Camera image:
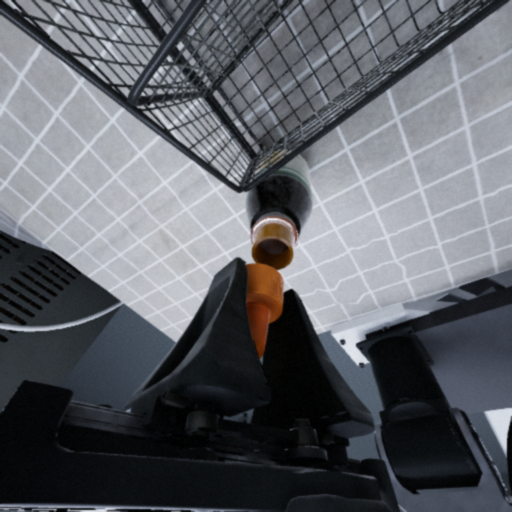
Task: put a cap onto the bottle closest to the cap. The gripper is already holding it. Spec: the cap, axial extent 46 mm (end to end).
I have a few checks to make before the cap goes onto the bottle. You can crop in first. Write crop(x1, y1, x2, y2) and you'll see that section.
crop(170, 220, 310, 360)
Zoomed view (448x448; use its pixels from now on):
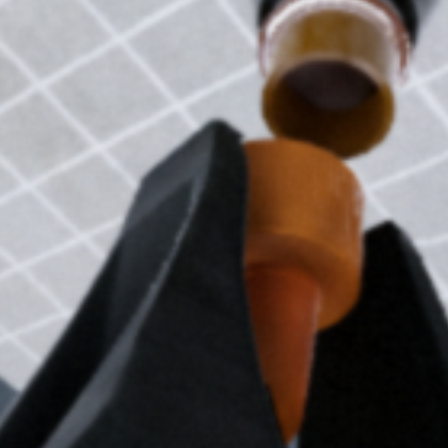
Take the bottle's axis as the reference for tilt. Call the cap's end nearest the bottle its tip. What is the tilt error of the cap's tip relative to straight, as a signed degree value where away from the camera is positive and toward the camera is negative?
-6°
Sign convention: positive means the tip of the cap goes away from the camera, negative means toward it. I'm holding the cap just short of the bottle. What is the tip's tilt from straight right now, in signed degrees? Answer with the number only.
-6
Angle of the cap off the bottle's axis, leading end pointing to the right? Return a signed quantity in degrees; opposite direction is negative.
-4
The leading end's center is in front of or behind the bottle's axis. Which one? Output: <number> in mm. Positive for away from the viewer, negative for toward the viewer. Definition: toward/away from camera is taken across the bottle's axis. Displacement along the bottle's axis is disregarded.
13
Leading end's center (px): (277, 199)
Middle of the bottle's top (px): (326, 108)
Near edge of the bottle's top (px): (337, 51)
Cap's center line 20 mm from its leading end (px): (270, 289)
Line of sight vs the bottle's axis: 35°
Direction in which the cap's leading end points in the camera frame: [0.06, -0.67, 0.74]
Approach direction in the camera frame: [0.13, -0.58, 0.80]
